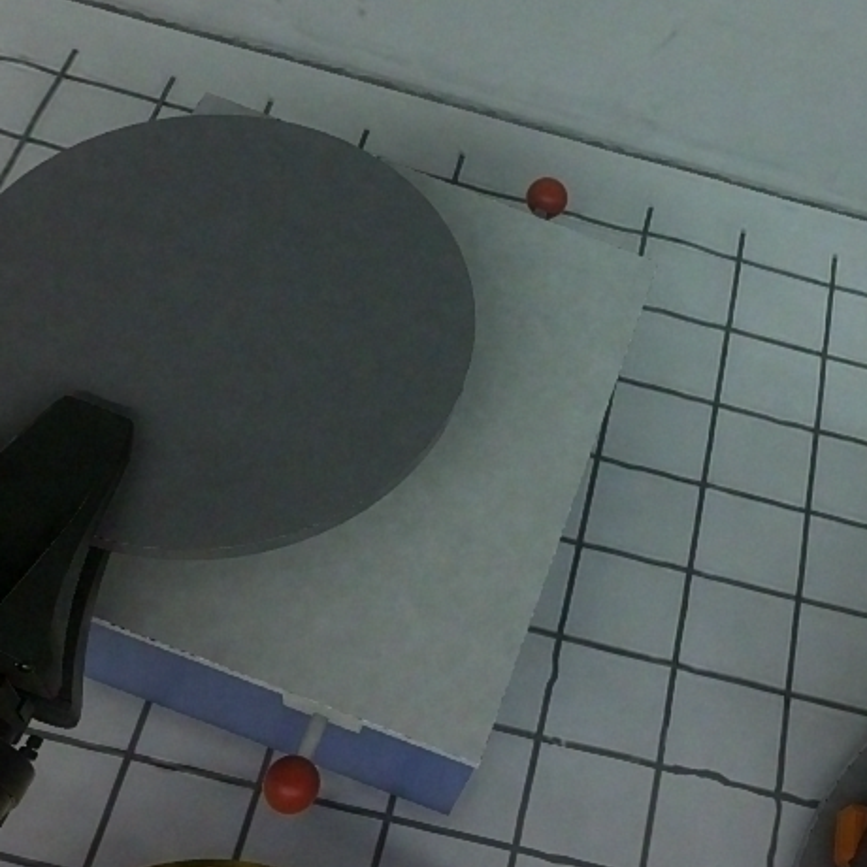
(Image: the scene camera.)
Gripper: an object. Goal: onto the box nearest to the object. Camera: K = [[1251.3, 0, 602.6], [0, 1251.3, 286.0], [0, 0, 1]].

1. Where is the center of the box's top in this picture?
(325, 385)
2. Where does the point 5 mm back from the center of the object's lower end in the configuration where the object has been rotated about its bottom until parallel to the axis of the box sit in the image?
(216, 311)
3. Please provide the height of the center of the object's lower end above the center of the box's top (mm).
38.3 mm
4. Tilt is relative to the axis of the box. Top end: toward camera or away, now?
away
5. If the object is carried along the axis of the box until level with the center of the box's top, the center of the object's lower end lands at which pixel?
(226, 378)
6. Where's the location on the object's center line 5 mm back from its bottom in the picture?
(216, 310)
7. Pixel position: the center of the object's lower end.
(217, 320)
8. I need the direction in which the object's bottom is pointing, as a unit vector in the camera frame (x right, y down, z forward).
[-0.18, 0.57, 0.80]
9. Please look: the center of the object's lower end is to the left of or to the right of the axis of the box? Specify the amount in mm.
Left, 30.8 mm
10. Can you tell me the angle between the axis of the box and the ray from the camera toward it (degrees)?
26.2°
